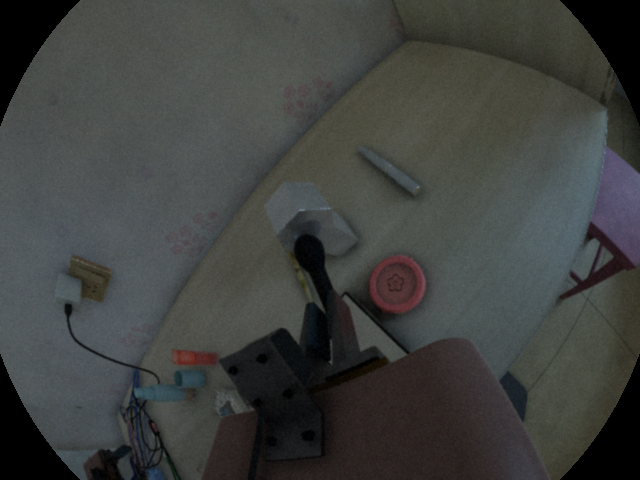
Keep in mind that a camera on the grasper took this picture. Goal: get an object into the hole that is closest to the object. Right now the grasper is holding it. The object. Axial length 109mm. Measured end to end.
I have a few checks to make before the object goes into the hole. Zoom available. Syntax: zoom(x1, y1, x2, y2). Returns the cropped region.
zoom(260, 210, 360, 310)
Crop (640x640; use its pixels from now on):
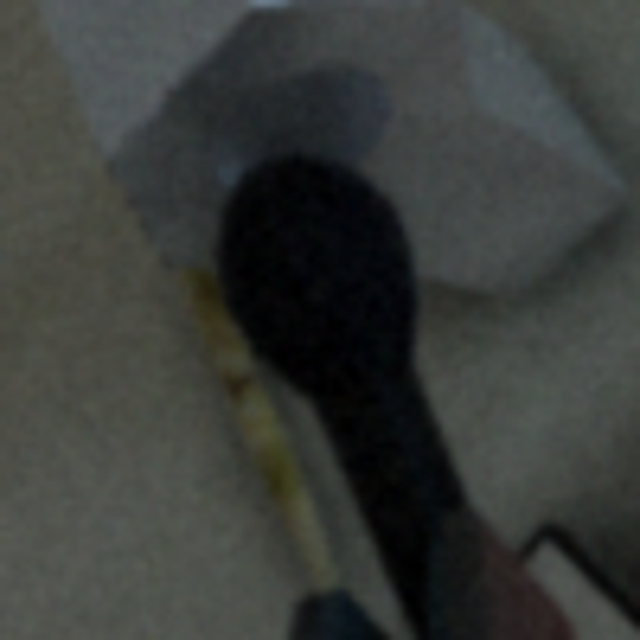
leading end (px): [275, 170]
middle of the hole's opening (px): [305, 138]
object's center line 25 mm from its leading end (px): [333, 312]
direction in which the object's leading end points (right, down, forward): [-0.35, -0.78, 0.52]
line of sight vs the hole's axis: 53°
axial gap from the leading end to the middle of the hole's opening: 3 mm
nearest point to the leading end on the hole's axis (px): [313, 151]
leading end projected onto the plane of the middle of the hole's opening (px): [267, 157]

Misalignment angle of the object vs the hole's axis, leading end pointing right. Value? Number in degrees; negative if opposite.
5

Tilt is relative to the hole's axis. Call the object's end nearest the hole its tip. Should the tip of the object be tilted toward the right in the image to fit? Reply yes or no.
no

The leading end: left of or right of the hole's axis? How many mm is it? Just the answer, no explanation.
6 mm left

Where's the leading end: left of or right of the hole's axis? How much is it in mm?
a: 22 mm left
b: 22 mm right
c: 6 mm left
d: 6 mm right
c

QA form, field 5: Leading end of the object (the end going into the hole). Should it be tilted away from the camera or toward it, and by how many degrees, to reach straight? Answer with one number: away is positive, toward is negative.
2°

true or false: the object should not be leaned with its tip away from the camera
false
